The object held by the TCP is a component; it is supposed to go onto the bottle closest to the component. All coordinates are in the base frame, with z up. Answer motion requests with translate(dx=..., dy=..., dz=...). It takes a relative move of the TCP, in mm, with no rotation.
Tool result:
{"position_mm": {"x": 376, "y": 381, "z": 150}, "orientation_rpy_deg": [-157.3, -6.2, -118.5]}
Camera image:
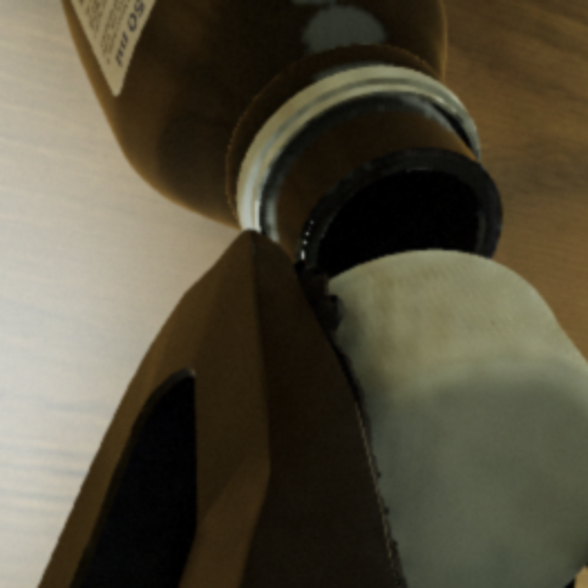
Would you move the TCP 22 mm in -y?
translate(dx=0, dy=-22, dz=0)

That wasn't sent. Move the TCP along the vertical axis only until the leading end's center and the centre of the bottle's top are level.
translate(dx=0, dy=0, dz=-31)
